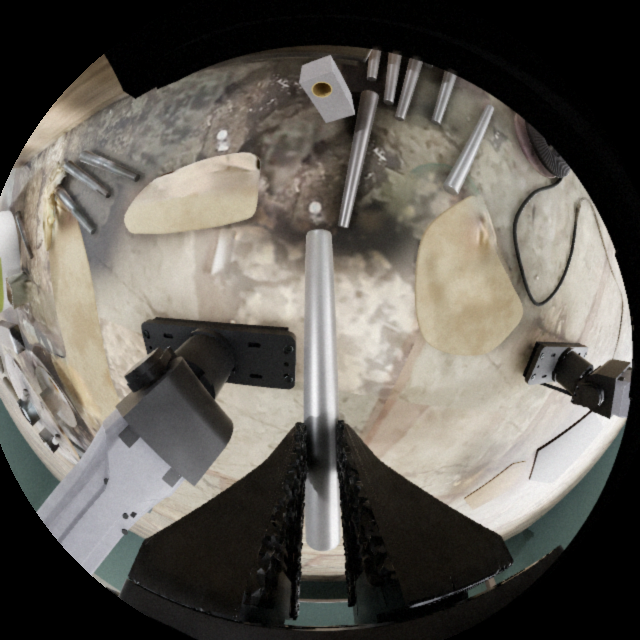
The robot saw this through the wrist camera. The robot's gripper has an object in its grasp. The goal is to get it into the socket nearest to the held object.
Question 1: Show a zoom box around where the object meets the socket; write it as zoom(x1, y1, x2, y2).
zoom(120, 0, 480, 360)
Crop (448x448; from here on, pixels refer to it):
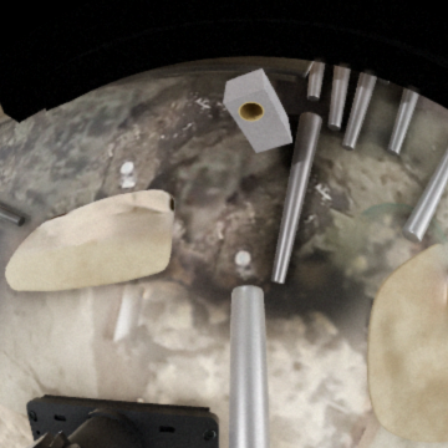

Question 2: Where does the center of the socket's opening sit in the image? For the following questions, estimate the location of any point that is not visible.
[251, 111]

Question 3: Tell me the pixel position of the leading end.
[247, 290]

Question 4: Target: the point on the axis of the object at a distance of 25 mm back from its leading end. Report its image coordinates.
[248, 364]

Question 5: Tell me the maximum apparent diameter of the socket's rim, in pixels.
23

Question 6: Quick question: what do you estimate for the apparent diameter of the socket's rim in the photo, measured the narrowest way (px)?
17

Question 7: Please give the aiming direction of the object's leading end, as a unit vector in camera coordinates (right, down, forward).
[-0.01, -1.00, 0.04]

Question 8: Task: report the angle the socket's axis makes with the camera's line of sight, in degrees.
27.2

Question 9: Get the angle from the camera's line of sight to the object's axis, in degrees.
66.8

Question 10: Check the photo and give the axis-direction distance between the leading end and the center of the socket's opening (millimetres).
142.3

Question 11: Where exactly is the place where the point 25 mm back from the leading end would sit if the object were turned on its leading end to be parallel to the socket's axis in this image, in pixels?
[247, 362]

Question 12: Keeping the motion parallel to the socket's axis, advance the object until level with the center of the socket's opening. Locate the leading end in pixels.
[248, 100]

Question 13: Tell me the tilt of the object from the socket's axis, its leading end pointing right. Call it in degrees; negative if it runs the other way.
-0.9

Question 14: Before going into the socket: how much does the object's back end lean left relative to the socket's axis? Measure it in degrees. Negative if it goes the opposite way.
-0.9

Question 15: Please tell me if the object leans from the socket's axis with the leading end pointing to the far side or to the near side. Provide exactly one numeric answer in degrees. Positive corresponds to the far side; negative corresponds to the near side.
-4.9

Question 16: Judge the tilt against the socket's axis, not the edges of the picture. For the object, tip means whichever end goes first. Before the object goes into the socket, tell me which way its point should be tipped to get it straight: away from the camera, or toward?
Away

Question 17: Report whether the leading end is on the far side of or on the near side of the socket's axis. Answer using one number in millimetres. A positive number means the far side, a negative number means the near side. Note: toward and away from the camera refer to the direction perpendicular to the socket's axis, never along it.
-9.3

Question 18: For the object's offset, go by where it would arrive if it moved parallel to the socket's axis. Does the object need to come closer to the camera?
No.
